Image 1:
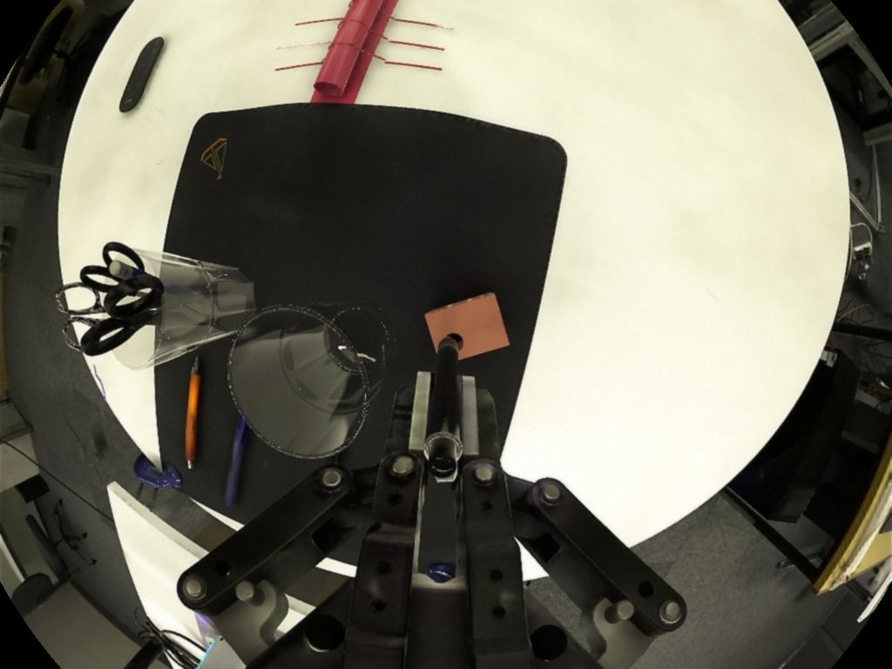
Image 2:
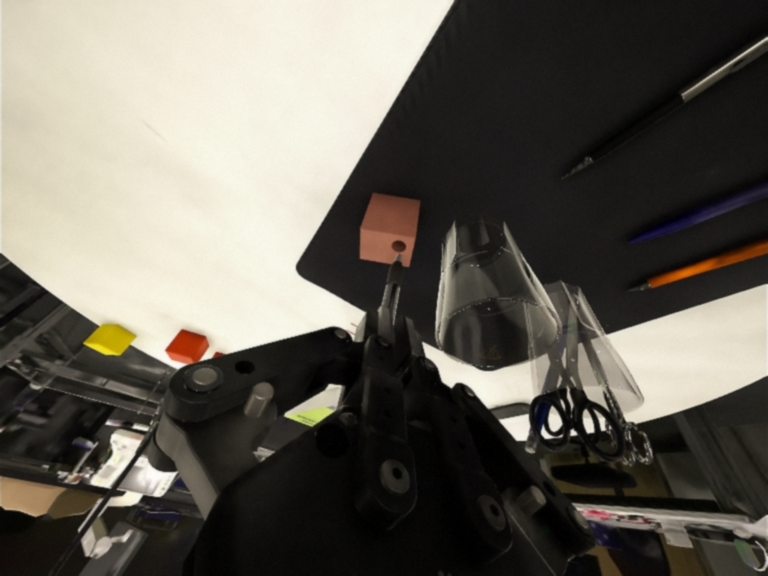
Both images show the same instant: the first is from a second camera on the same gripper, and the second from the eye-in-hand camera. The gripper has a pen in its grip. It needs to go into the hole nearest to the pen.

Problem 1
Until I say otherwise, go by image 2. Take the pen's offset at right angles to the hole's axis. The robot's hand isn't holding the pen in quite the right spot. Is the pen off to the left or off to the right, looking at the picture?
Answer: It's off to the right.

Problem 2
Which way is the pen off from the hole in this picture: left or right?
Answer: right

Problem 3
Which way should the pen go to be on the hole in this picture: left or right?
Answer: left

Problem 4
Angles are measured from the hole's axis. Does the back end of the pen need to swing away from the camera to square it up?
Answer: Yes

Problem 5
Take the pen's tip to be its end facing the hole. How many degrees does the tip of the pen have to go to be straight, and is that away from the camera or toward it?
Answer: 5.4°, toward the camera

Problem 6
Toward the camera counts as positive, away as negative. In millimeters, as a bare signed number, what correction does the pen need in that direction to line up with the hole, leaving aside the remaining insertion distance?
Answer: 4

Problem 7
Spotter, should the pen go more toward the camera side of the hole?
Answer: Yes
